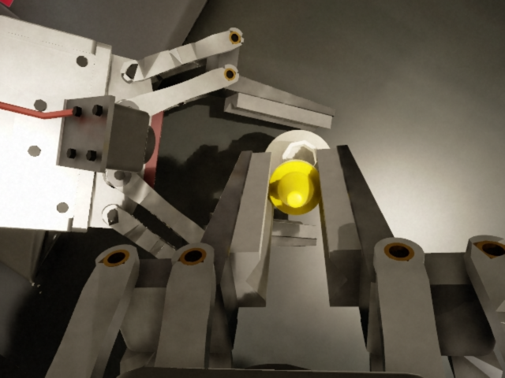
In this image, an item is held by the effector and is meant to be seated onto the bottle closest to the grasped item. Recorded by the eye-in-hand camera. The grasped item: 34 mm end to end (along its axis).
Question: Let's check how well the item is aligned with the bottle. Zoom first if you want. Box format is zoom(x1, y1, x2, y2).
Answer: zoom(220, 130, 360, 270)
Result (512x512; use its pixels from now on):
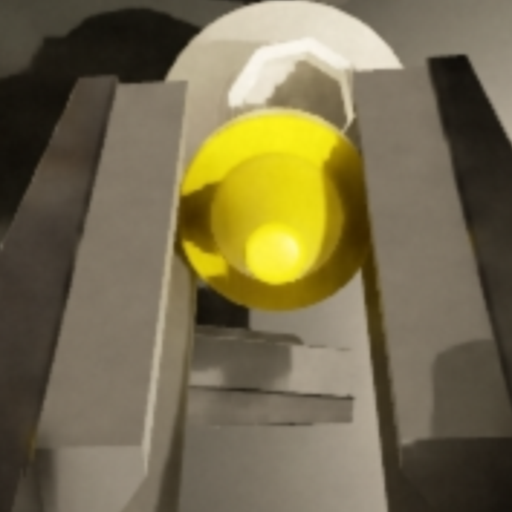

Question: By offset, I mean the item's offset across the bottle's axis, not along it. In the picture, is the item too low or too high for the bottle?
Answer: It's too low in the picture.

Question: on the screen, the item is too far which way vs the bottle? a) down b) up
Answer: a

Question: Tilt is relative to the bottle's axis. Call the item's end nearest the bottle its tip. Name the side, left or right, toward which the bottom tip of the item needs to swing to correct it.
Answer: left

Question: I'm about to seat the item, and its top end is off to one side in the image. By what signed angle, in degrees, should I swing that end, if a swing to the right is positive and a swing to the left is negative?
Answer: 2°

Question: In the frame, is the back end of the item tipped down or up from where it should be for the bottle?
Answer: down

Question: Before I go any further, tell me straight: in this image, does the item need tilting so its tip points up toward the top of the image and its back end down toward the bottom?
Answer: No

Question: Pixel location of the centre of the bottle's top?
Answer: (297, 106)

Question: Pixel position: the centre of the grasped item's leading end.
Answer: (276, 199)

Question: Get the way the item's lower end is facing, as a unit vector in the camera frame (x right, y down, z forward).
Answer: [0.12, -0.15, 0.98]

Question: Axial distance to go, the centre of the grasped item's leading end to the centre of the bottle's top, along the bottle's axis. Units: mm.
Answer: Hard to tell when looking along the axis: roughly 0 to 14 mm. A side view would settle it.

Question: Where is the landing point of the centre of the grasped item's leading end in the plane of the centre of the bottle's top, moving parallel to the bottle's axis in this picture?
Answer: (275, 200)
